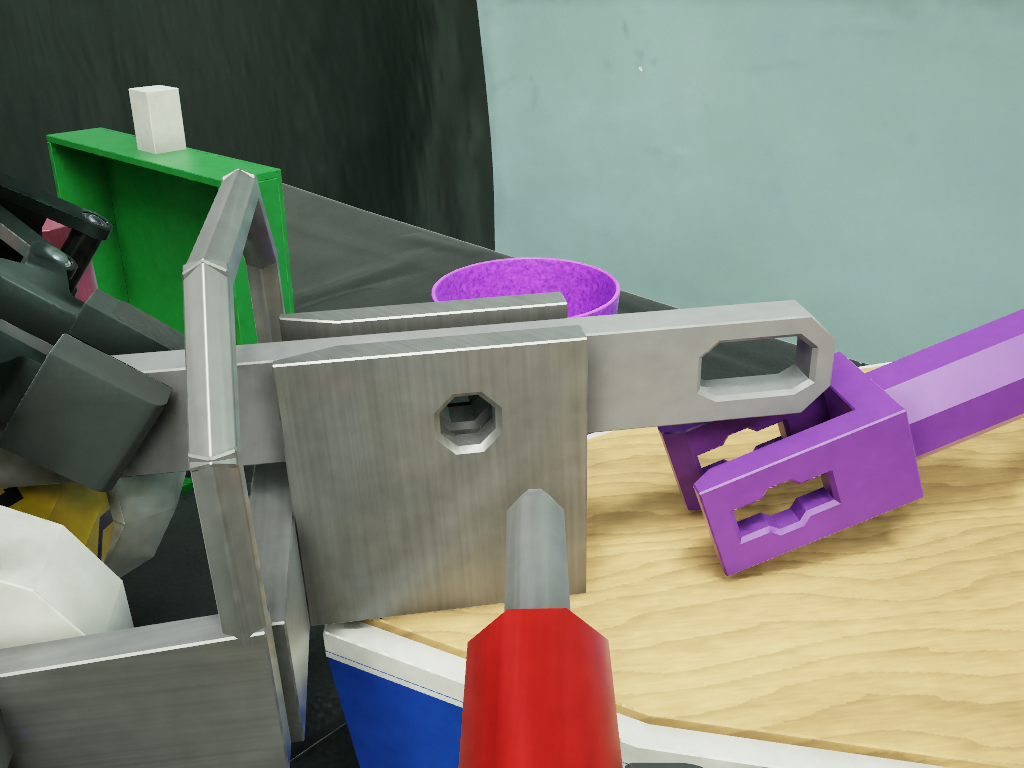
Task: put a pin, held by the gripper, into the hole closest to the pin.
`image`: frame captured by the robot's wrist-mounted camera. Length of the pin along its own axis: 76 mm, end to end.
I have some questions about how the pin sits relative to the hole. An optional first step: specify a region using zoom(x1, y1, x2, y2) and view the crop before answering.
zoom(370, 310, 720, 660)
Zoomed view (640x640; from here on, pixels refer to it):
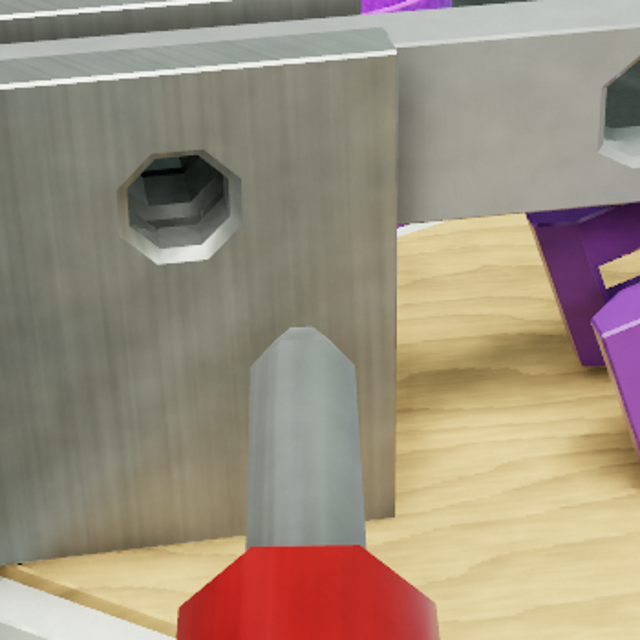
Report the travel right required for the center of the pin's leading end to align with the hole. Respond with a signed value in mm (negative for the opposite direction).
-6.7
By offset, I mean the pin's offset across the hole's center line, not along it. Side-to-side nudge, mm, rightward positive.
-6.7 mm
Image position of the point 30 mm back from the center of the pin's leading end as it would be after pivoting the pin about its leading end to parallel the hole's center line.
(380, 596)
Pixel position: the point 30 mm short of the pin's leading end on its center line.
(307, 606)
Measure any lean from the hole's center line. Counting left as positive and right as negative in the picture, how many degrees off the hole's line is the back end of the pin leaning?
9°
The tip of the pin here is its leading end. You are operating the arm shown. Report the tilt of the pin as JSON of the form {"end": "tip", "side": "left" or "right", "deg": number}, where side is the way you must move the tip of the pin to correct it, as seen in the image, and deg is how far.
{"end": "tip", "side": "left", "deg": 9}
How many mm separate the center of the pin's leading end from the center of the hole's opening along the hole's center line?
22.7 mm
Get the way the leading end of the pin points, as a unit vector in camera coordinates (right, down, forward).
[0.01, -0.45, 0.89]
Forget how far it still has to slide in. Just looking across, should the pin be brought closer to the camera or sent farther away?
closer
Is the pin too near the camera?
No
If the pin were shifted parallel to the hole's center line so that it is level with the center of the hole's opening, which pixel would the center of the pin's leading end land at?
(260, 213)
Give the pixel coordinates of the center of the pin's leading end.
(302, 347)
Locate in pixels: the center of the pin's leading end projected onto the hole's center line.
(212, 341)
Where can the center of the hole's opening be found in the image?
(180, 206)
